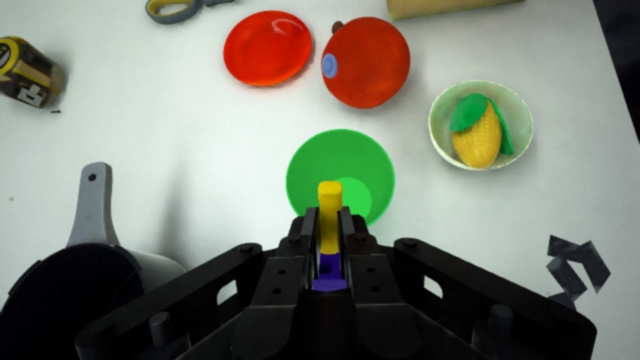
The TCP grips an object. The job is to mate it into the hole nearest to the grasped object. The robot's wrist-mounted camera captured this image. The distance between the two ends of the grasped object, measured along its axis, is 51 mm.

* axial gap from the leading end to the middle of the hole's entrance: 23.5 mm
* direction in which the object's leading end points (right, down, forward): [0.01, 0.75, 0.66]
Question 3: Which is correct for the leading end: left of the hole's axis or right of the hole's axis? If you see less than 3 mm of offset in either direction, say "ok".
right
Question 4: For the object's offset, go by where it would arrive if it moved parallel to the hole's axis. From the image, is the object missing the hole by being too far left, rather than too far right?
No
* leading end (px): (329, 248)
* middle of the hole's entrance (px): (322, 266)
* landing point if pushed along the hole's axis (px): (328, 269)
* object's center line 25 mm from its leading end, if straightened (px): (329, 222)
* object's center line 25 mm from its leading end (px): (329, 221)
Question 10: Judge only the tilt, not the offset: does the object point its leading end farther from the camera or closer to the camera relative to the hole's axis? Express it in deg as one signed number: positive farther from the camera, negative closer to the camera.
-1
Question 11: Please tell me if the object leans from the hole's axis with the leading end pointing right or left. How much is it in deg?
0°
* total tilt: 1°
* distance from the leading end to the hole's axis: 4.4 mm
